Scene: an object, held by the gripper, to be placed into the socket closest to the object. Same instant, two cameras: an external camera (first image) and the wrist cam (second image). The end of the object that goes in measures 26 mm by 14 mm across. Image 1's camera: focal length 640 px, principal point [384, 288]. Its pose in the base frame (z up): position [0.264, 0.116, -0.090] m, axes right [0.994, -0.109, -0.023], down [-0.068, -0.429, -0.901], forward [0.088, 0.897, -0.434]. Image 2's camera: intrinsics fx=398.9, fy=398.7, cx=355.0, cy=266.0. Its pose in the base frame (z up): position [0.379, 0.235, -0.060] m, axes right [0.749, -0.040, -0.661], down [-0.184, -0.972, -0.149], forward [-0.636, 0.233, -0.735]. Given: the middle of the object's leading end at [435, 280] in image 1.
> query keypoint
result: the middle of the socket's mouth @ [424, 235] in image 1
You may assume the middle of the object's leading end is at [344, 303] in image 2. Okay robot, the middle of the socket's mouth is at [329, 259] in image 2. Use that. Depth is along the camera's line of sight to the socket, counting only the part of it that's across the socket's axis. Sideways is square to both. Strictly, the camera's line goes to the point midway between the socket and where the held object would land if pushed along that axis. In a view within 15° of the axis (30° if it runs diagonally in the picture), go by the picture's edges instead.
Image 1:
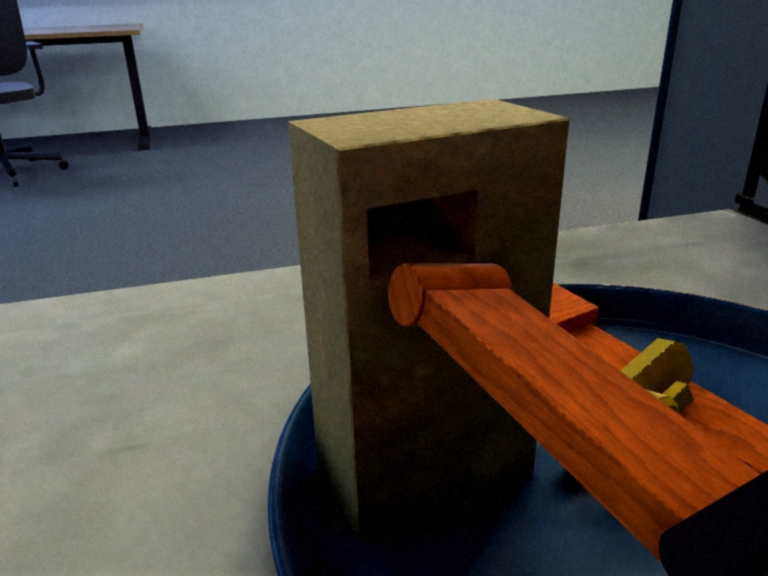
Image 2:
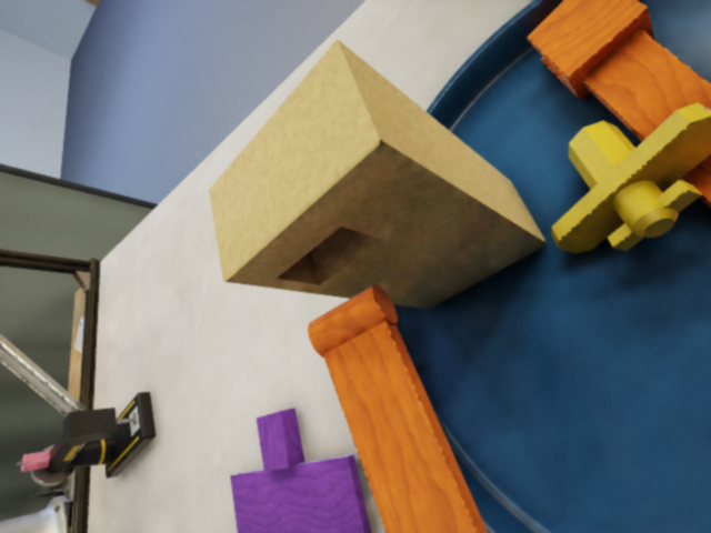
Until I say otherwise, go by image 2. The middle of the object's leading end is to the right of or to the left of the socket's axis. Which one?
Right
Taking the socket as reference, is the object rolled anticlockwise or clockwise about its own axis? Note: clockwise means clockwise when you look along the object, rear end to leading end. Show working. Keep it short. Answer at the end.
Across its leading end, its midline runs from [314, 321] to [377, 284]
Matched to the socket, that would run from [319, 321] to [372, 283]
So it's rolled about 13° clockwise
Answer: Clockwise
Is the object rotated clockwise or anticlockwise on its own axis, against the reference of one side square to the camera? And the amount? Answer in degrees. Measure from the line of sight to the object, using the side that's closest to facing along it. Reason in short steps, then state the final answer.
Across its leading end, its midline runs from [314, 321] to [377, 284]
Square to the camera, that would run from [307, 318] to [381, 288]
So it's rolled about 24° anticlockwise
Answer: 24 deg anticlockwise
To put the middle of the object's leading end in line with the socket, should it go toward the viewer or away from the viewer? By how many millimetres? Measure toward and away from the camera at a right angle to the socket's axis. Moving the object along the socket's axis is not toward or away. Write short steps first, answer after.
Image 2: leading end at [344, 303], socket at [329, 259]
Image 1: leading end at [435, 280], socket at [424, 235]
Let g be the gap along the axis, d the offset away from image 2's camera, and s the offset to the right in image 2
s ≈ 0.7 mm
In image 2 it looks 15.4 mm out along the axis: 0.89 g + 0.46 d = 15.4
In image 1 it looks 7.6 mm across the axis (down is positive): 1.0 d = 7.6
Solving: g = 13.4 mm, d = 7.6 mm
Answer: 7.6 mm toward
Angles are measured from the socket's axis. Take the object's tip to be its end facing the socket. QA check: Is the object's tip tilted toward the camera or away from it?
The tip is tilted 2° toward the camera.
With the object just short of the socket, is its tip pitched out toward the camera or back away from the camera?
Out toward the camera
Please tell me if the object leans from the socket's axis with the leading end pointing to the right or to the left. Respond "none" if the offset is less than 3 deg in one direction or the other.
Left
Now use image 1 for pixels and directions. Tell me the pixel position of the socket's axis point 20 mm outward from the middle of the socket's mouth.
[465, 262]
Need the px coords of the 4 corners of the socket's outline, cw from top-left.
[366, 208], [477, 189], [474, 258], [369, 282]
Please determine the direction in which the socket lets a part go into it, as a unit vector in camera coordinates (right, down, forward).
[-0.43, -0.38, 0.82]
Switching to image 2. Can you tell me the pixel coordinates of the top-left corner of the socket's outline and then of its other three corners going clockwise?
[276, 278], [341, 226], [382, 239], [319, 285]
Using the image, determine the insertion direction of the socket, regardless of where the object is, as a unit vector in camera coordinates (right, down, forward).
[-0.28, -0.86, 0.43]
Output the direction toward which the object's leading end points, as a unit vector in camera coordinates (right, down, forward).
[-0.36, -0.85, 0.38]
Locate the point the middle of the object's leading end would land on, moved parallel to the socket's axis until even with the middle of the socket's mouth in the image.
[334, 268]
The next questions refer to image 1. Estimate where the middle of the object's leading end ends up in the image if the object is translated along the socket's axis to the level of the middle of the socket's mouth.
[409, 261]
